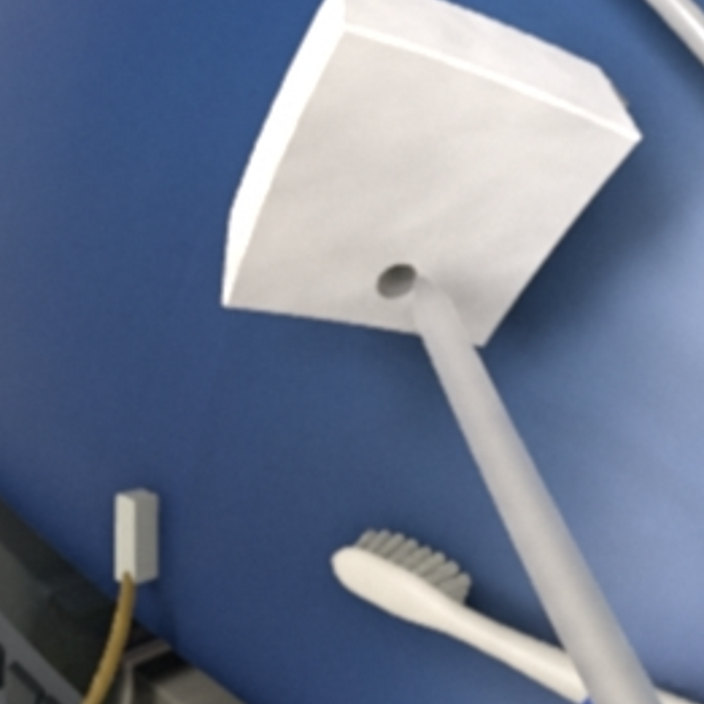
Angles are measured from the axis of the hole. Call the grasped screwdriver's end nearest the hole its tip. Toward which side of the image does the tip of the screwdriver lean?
Left

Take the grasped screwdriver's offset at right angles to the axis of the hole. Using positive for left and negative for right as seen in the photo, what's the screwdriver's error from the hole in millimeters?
-3.4 mm

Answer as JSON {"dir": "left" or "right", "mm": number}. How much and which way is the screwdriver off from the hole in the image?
{"dir": "right", "mm": 3.4}

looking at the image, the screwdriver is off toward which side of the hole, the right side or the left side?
the right side

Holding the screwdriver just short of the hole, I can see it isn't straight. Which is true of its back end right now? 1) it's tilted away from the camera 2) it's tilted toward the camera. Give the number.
2
